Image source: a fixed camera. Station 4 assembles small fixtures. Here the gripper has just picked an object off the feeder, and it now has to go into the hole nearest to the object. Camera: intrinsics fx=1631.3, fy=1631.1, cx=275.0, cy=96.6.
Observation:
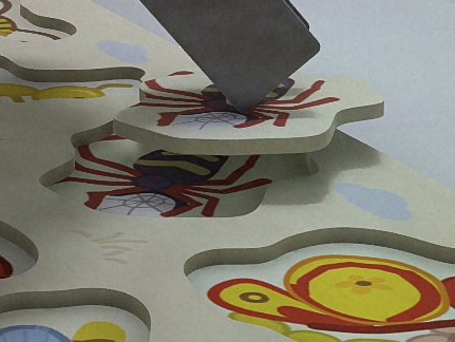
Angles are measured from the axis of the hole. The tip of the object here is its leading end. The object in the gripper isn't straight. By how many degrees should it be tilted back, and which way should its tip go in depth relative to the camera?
3°, tip away from the camera

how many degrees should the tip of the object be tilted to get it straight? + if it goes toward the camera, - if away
-3°

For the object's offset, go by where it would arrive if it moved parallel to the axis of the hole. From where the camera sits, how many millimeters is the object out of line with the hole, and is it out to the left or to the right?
14.5 mm, to the right

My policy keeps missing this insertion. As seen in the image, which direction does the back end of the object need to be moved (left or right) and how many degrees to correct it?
Right, 3 degrees

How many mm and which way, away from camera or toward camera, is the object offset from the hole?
9.5 mm away from the camera.

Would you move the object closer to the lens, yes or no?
Yes
